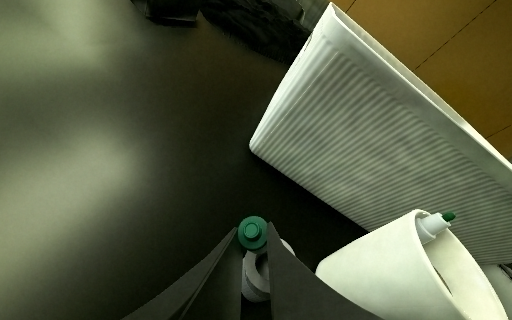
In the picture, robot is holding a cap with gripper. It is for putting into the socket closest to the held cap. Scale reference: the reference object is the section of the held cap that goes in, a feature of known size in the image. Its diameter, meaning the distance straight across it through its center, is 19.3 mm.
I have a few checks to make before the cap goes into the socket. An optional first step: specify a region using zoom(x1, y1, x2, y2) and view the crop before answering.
zoom(200, 200, 300, 300)
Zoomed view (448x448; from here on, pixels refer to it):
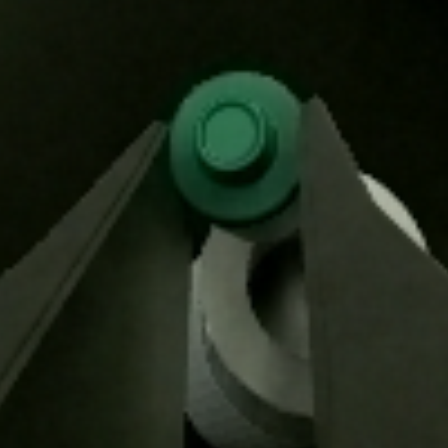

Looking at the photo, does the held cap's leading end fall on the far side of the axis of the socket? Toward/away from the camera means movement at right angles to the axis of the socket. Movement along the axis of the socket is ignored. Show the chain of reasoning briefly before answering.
Leading end at (262, 182), socket at (317, 278)
Gap along the axis ≈ 10.5 mm
Pushed straight in, it lands at (260, 205)
Its miss has a component of 57.3 px away from the camera
Scale that way ≈ 6.73 px/mm
Offset = 57.3 / 6.73 = 8.5 mm
=> Yes

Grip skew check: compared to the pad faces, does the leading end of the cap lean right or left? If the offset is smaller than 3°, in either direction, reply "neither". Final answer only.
neither

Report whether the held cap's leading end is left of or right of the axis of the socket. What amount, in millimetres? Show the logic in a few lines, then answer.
Leading end at (262, 182), socket at (317, 278)
Gap along the axis ≈ 10.5 mm
Pushed straight in, it lands at (260, 205)
Its miss has a component of 69.4 px left
Scale that way ≈ 6.46 px/mm
Offset = 69.4 / 6.46 = 10.7 mm
=> Left, 10.7 mm

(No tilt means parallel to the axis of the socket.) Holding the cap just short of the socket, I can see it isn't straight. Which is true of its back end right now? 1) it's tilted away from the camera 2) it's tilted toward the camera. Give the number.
2

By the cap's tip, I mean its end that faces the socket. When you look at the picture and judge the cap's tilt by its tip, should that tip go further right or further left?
The tip should go further left.

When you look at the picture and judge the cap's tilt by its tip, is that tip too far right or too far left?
The tip is too far right.
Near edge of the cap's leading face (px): (251, 243)
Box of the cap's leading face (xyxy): [207, 125, 318, 244]
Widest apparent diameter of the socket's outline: 157 px
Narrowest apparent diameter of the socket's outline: 141 px
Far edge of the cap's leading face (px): (272, 125)
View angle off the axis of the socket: 15°
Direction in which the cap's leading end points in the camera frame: [0.16, 0.55, 0.82]
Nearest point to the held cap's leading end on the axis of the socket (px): (323, 258)
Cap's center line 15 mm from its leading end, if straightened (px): (265, 144)
